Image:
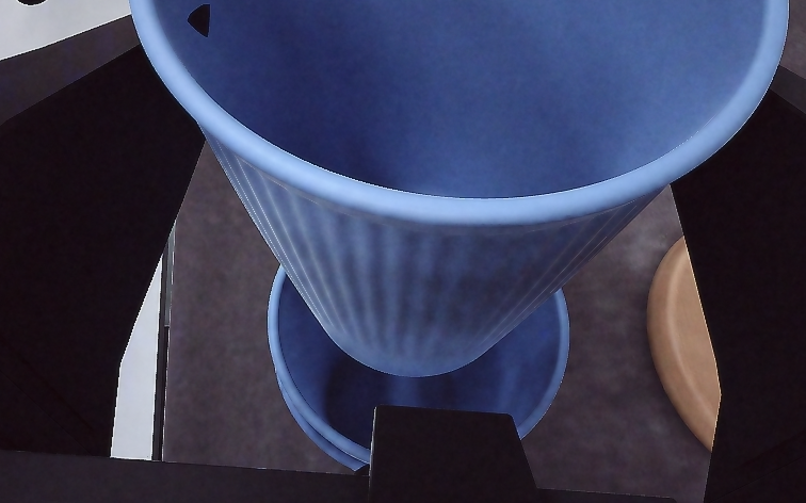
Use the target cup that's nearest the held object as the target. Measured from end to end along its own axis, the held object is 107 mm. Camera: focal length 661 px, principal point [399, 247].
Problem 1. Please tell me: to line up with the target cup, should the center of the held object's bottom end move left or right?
Right
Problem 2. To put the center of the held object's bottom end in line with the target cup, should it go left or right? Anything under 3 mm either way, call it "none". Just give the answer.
Right
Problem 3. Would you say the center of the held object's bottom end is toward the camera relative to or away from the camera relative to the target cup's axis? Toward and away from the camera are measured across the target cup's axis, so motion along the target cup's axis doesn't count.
Away
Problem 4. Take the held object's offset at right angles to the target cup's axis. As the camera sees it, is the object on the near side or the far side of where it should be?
the far side
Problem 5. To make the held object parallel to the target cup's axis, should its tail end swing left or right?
Right
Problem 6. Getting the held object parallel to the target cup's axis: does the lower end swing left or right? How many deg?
3 deg left
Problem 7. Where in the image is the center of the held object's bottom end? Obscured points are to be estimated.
[413, 277]
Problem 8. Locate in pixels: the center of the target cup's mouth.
[422, 313]
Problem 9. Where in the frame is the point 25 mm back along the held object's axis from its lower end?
[419, 234]
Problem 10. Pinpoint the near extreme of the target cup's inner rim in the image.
[377, 453]
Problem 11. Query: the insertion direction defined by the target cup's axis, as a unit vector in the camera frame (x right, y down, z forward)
[-0.10, 0.43, 0.90]
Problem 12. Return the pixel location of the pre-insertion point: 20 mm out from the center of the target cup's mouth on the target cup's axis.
[432, 284]
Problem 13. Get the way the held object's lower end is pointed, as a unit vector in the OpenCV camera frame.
[-0.04, 0.45, 0.89]
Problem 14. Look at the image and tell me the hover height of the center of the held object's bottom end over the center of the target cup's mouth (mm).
4
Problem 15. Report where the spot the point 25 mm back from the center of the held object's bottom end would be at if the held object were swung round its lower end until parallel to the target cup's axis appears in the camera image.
[425, 236]
